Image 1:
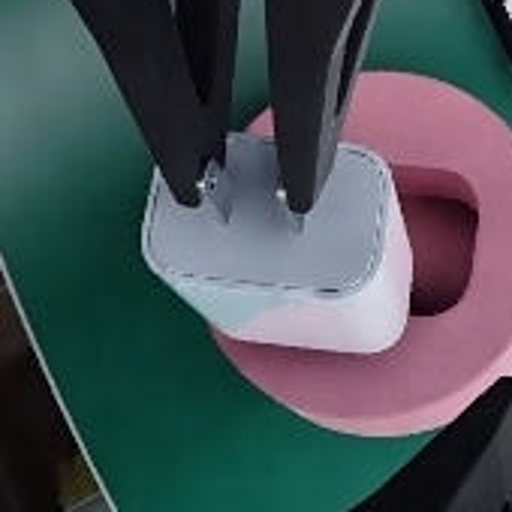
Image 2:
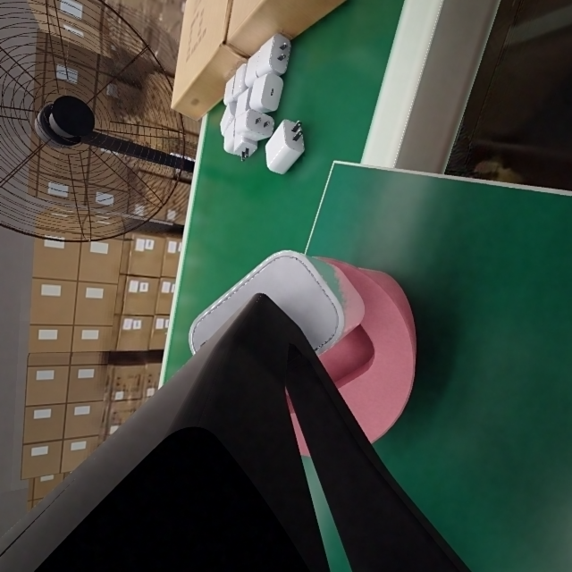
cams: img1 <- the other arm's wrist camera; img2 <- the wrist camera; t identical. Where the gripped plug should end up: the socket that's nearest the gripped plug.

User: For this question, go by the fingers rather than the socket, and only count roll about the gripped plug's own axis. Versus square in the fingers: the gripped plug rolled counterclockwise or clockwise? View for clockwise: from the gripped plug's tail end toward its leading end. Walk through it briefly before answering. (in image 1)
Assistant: Across its leading end, its midline runs from [213, 271] to [410, 292]
Square in the fingers, that would run from [213, 266] to [410, 297]
So it's rolled about 3° counterclockwise
So: Counterclockwise
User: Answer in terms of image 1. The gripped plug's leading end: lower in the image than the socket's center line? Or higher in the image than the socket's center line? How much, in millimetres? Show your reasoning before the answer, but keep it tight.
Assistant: Leading end at [309, 282], socket at [364, 233]
Gap along the axis ≈ 3.5 mm
Pushed straight in, it lands at [313, 287]
Its miss has a component of 57.8 px down in the image
Scale that way ≈ 4.64 px/mm
Offset = 57.8 / 4.64 = 12.5 mm
So: 12.5 mm lower
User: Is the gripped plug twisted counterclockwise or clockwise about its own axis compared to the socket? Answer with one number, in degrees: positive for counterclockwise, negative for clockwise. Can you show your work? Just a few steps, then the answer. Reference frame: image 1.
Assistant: Across its leading end, its midline runs from [213, 271] to [410, 292]
Matched to the socket, that would run from [213, 268] to [410, 295]
So it's rolled about 2° counterclockwise
So: 2
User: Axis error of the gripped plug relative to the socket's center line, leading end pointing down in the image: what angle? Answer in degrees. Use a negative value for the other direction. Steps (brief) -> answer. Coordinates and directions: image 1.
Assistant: Leading end at [309, 282]
50 mm back along its center line: [253, 195]
If it were straight, that would be at [233, 185]
The difference has a component of 8.2 px down in the image
At about 6.08 px/mm, that's 8.2 / 6.08 = 1.3 mm
Its tail end leans asin(1.3 / 50) = 1° that way, so its leading end points up in the image
So: -1
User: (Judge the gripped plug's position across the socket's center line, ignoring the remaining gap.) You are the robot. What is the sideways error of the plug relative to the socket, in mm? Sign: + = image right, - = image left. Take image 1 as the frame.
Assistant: -9.3 mm
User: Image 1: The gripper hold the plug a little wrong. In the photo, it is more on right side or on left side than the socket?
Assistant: Left side
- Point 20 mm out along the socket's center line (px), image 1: [344, 197]
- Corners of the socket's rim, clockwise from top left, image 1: [274, 152], [485, 172], [466, 321], [244, 295]
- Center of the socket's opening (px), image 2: [308, 355]
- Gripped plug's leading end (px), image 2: [306, 316]
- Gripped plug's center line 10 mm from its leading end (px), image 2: [298, 318]
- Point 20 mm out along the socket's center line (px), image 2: [295, 367]
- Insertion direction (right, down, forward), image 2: [0.28, 0.03, 0.96]
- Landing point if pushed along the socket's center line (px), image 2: [308, 315]
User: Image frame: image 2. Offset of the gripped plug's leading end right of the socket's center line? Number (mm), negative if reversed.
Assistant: 0.2
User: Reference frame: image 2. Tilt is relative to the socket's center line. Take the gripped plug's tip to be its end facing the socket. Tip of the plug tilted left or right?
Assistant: Right
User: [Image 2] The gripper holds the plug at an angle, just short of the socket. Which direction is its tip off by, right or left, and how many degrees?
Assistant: Right, 4 degrees
